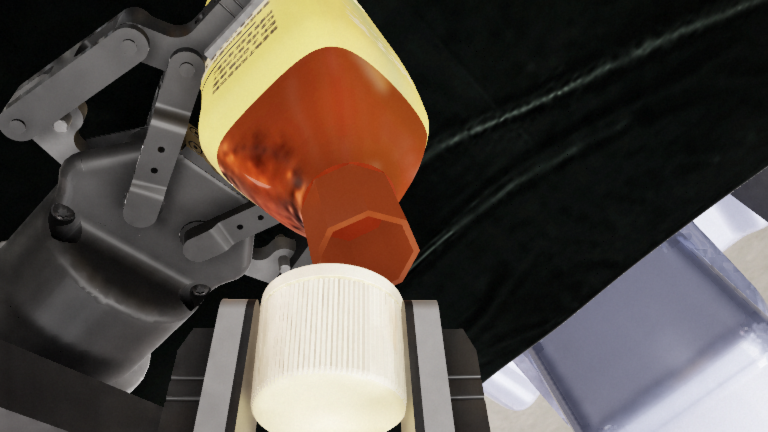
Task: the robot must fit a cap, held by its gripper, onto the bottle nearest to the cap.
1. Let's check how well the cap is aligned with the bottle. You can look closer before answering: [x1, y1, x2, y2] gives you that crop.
[160, 72, 520, 432]
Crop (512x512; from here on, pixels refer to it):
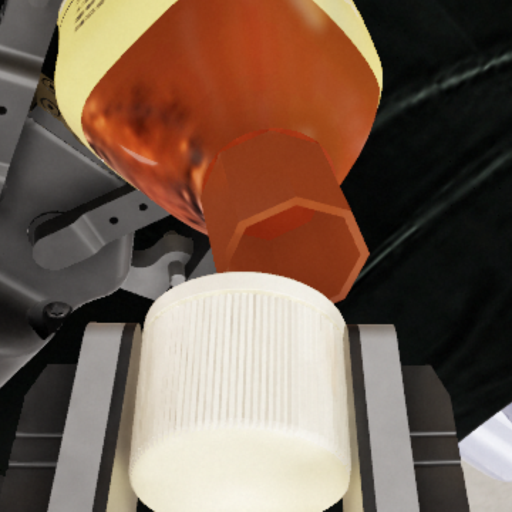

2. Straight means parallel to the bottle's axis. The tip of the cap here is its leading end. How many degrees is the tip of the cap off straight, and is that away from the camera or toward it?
9°, toward the camera

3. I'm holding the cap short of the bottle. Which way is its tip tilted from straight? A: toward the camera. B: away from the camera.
A

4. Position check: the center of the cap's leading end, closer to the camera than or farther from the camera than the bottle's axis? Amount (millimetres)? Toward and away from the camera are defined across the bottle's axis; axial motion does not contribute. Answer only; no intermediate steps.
4.2 mm farther

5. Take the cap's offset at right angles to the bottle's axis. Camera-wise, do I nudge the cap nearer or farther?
nearer
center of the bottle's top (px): (294, 262)
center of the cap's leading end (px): (247, 331)
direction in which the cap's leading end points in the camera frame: [-0.03, -0.72, 0.70]
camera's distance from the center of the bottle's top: 13.8 cm
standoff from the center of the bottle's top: 7.2 mm
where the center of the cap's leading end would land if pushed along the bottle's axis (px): (239, 301)
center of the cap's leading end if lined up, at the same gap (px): (305, 291)
